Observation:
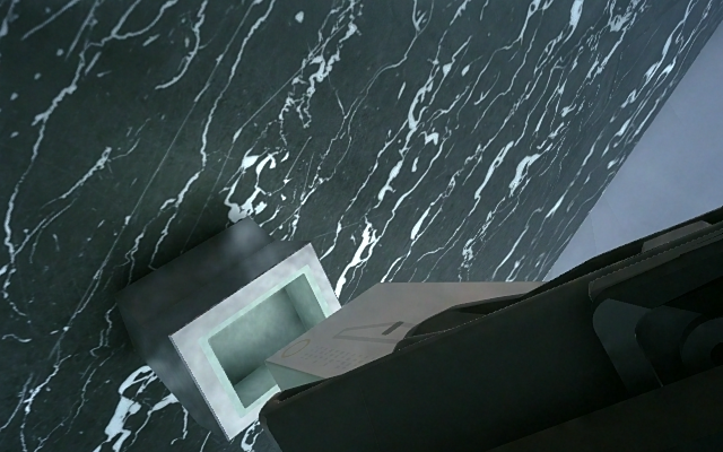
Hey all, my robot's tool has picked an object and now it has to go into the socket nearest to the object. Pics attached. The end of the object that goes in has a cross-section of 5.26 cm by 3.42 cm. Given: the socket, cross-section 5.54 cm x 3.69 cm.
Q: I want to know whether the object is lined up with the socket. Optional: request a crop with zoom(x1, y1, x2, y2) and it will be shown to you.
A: zoom(120, 92, 480, 452)
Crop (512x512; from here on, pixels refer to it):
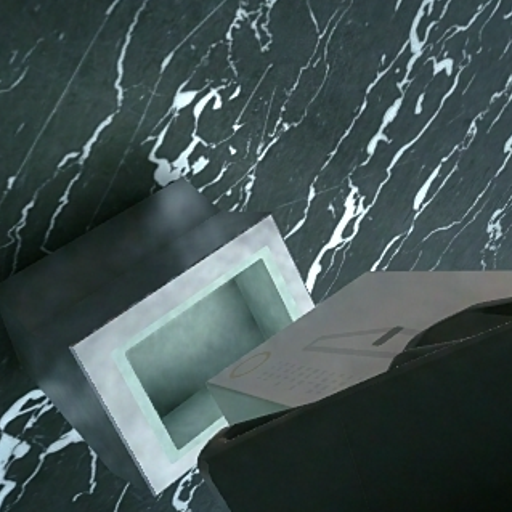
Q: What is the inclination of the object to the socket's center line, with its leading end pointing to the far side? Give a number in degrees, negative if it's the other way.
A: 10
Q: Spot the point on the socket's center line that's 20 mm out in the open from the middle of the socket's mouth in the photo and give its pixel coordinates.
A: (252, 360)
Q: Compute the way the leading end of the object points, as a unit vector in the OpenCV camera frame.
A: [-0.44, 0.07, 0.90]
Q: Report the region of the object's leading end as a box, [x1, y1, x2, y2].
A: [203, 270, 425, 498]
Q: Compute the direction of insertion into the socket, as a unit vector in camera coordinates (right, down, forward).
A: [-0.58, 0.00, 0.81]
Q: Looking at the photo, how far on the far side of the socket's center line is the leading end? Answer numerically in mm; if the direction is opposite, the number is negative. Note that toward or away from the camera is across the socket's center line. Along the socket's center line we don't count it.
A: -10
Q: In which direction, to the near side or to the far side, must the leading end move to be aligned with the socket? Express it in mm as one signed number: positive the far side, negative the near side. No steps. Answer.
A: 10
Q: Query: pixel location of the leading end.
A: (320, 380)
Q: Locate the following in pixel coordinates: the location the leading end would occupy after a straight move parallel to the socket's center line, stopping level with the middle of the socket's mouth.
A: (192, 345)
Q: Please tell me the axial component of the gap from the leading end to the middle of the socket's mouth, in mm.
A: 72
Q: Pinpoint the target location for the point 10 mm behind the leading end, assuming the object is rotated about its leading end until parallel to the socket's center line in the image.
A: (342, 386)
